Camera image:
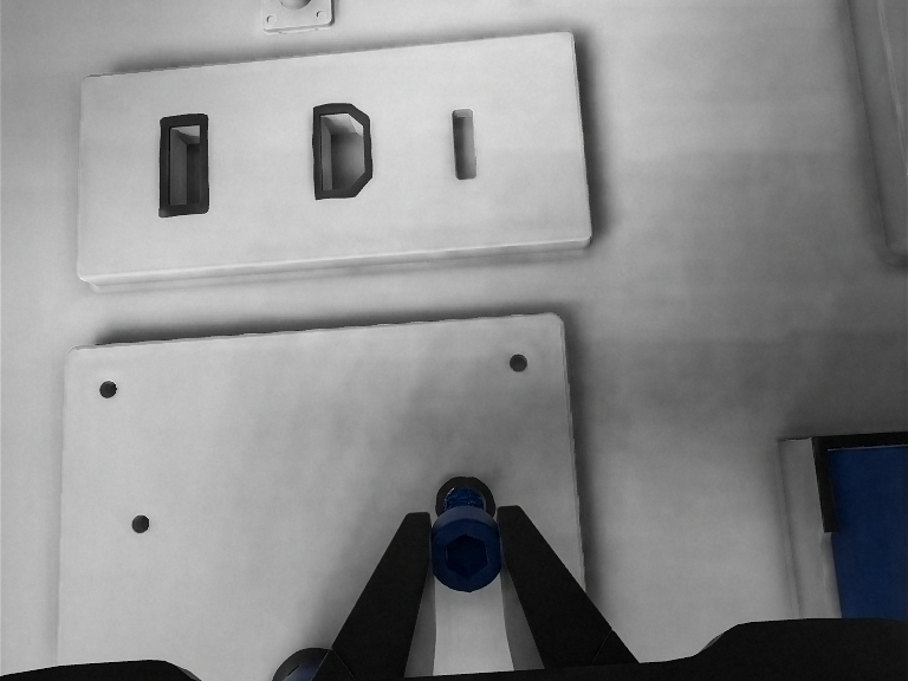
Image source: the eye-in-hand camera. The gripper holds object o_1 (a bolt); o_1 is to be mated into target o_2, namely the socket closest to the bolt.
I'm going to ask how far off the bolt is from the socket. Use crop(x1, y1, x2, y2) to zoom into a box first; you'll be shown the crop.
crop(400, 440, 530, 570)
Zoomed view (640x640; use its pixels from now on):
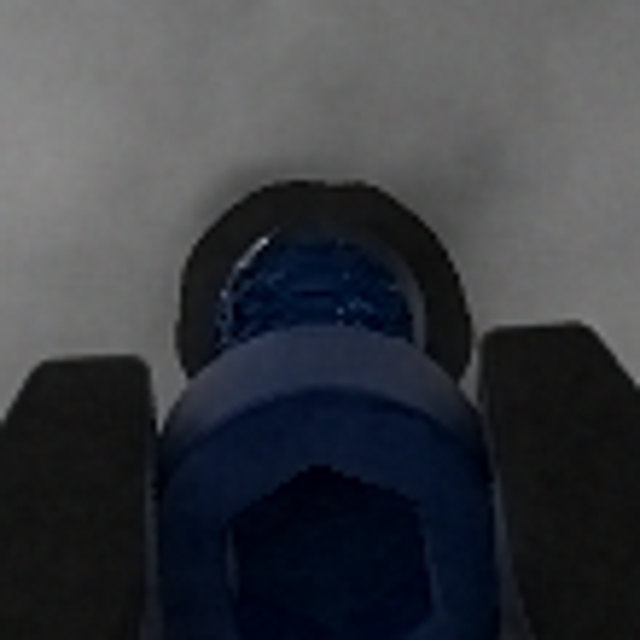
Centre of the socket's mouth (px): (322, 325)
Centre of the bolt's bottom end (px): (313, 330)
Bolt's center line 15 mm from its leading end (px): (320, 447)
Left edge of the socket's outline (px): (217, 325)
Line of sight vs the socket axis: 4.3°
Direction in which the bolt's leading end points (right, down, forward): [0.00, -0.08, 1.00]
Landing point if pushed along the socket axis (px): (318, 327)
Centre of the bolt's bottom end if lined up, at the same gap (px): (317, 329)
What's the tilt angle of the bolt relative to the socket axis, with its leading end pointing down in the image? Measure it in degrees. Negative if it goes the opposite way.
-13.9
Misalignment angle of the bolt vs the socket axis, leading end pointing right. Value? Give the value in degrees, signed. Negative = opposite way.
-4.2
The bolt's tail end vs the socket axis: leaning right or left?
Right
